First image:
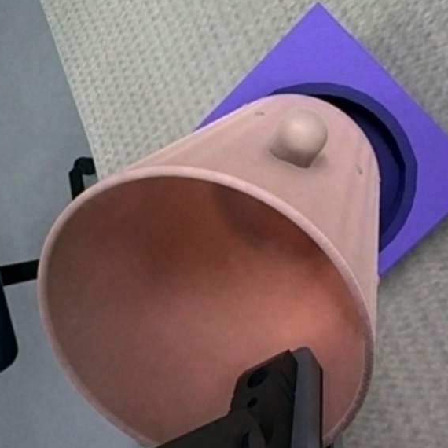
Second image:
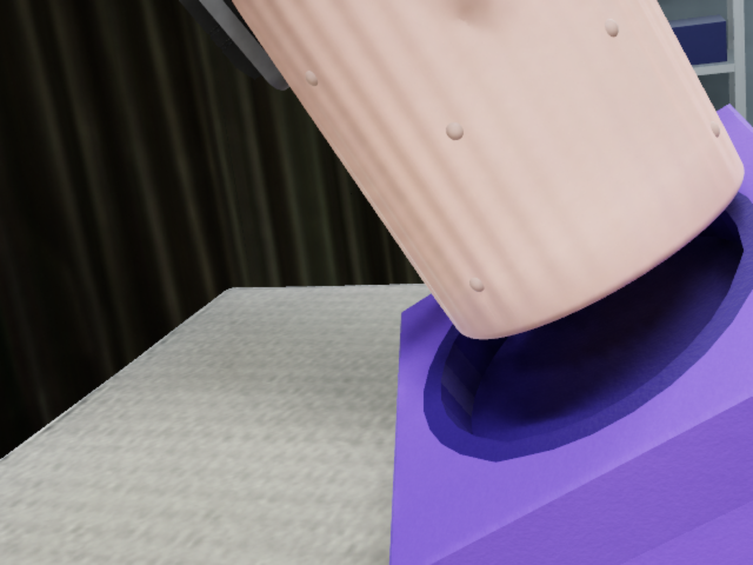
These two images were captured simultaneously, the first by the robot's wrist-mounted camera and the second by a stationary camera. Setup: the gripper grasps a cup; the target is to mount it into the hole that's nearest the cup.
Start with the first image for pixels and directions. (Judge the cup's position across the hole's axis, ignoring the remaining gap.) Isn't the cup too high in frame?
Yes
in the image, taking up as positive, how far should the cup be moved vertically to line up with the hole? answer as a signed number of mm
-3.8 mm
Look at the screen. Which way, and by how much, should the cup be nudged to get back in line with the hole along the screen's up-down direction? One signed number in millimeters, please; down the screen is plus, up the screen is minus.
+3.8 mm
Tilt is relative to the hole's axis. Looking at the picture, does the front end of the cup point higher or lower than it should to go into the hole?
higher
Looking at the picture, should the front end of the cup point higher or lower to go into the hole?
lower
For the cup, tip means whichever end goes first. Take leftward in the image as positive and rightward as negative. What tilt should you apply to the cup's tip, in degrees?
11°
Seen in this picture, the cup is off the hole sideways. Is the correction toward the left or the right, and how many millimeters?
Toward the right, 11.2 mm
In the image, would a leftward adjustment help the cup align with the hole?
No
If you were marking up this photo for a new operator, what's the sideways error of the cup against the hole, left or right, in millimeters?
Left, 11.2 mm
